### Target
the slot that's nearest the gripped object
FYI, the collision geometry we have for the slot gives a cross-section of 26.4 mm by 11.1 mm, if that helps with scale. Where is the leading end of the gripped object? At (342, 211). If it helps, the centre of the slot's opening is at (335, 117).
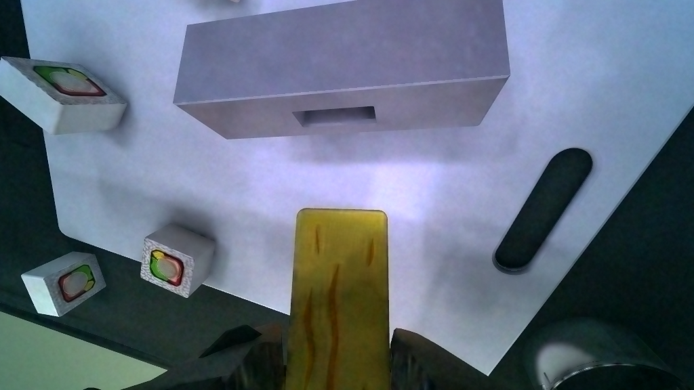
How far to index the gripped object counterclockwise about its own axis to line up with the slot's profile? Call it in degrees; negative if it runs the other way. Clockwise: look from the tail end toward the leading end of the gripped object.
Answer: 14

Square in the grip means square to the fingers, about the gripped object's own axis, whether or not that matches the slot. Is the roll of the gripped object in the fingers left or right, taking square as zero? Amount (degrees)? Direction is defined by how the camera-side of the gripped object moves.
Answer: right, 5°

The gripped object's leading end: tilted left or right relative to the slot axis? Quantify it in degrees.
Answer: left, 1°

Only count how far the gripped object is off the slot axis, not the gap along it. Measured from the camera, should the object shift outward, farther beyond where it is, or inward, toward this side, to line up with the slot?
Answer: Outward

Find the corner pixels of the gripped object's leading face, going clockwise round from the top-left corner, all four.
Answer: (298, 206), (387, 209), (380, 216), (301, 213)

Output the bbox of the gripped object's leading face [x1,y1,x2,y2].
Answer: [298, 206, 387, 216]

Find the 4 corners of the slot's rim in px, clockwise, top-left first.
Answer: (291, 111), (373, 105), (376, 123), (303, 127)

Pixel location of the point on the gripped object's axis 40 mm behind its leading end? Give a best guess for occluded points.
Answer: (338, 361)

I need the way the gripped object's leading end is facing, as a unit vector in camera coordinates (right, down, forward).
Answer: [0.02, -0.97, 0.25]

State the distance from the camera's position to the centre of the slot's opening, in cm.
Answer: 9.3 cm

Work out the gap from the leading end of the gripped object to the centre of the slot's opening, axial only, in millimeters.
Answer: 32 mm

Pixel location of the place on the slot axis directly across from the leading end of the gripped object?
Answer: (331, 212)

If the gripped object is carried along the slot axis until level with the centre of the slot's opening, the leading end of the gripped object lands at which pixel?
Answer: (345, 115)

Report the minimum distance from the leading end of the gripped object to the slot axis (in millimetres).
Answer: 4 mm

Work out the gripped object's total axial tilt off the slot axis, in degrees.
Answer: 2°
